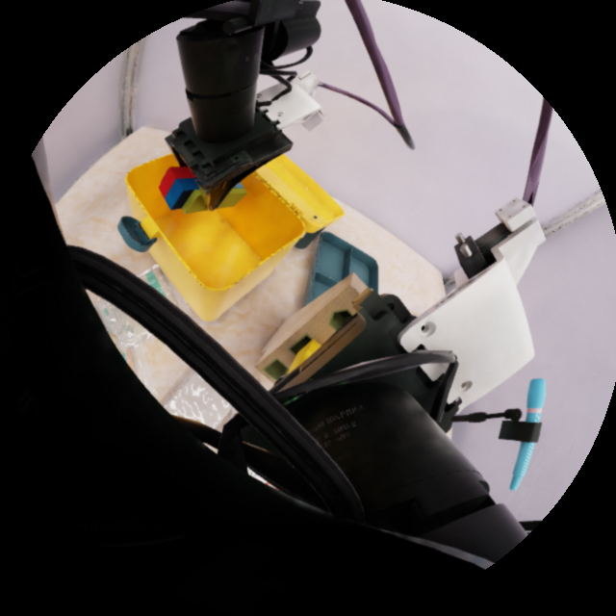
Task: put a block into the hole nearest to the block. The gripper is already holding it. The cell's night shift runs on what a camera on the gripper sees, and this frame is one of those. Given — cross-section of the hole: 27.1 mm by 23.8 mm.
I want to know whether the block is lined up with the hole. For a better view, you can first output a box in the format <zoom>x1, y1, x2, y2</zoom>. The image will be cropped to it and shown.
<zoom>260, 290, 360, 390</zoom>
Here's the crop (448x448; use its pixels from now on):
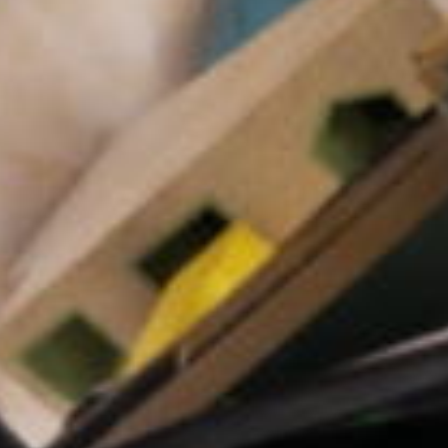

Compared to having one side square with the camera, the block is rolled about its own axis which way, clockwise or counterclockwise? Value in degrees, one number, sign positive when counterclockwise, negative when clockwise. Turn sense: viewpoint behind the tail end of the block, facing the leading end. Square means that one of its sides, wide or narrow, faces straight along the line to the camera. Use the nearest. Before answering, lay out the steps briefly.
Across its leading end, its midline runs from (202, 250) to (278, 314)
Square to the camera, that would run from (193, 264) to (288, 301)
So it's rolled about 23° clockwise
Answer: -23

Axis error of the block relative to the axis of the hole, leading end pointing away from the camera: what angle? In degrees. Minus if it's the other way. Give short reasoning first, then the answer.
If it were straight, the block would be seen about 39° from end-on
It's seen about 38° from end-on
Its tail end leans 39 - 38 = 1° towards the camera, so its leading end points away from the camera
Answer: 1

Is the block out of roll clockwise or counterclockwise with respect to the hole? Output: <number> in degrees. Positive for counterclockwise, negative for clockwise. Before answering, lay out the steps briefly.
Across its leading end, its midline runs from (202, 250) to (278, 314)
Matched to the hole, that would run from (204, 249) to (276, 315)
So it's rolled about 3° counterclockwise
Answer: 3

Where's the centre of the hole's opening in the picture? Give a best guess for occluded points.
(209, 271)

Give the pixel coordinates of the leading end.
(241, 283)

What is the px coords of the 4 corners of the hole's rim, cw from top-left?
(134, 265), (209, 204), (286, 275), (208, 331)

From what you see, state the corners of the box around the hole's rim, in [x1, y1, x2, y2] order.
[134, 204, 286, 331]

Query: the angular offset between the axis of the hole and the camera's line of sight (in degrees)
39 deg

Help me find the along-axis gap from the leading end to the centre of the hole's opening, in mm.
0.5 mm

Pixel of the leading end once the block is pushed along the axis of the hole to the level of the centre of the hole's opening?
(241, 281)
